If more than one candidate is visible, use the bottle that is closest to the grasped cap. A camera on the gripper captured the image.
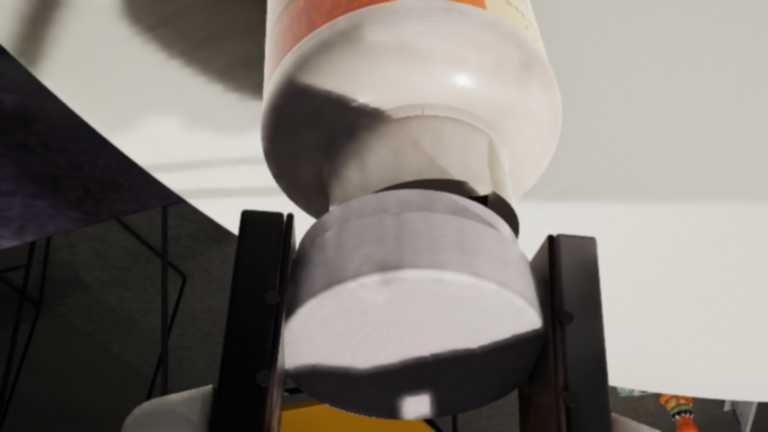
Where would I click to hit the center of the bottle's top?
(425, 241)

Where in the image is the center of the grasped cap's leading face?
(407, 268)

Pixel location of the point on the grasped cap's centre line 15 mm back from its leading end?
(411, 347)

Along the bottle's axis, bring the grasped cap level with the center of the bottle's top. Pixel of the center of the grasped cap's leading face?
(404, 235)

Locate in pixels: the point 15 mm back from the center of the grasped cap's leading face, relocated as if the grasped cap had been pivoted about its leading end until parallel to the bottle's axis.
(416, 351)

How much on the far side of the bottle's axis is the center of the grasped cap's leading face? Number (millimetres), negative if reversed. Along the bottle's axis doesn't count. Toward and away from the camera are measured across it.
-2.3

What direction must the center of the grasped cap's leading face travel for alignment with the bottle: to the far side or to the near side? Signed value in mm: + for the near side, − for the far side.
-2.3

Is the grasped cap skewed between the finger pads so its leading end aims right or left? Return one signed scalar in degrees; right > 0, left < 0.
-2

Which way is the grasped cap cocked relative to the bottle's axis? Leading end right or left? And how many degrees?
right, 3°

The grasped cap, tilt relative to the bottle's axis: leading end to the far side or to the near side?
far side

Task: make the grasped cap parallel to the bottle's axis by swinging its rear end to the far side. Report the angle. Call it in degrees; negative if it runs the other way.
4

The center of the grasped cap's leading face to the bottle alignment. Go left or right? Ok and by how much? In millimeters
right, 3.4 mm

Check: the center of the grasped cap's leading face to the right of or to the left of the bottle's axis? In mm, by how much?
left, 3.4 mm

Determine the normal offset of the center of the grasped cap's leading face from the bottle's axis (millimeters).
4.1 mm
